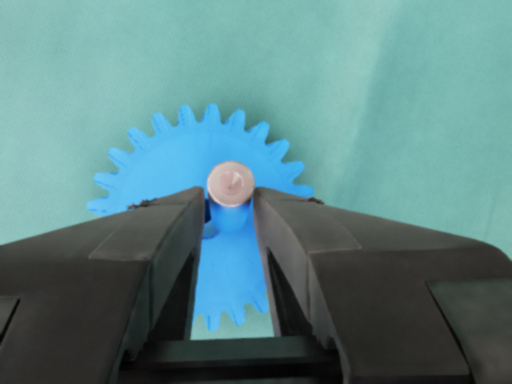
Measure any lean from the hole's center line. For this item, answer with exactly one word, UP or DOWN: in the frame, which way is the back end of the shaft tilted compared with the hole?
UP

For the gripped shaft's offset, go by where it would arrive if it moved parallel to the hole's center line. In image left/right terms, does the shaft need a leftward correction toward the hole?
Yes

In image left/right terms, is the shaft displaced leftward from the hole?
No

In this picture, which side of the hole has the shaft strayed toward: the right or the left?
It has strayed toward the right.

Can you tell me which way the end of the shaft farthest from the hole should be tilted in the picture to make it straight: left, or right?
Right

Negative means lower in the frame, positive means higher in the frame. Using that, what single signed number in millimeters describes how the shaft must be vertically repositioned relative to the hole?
-0.9 mm
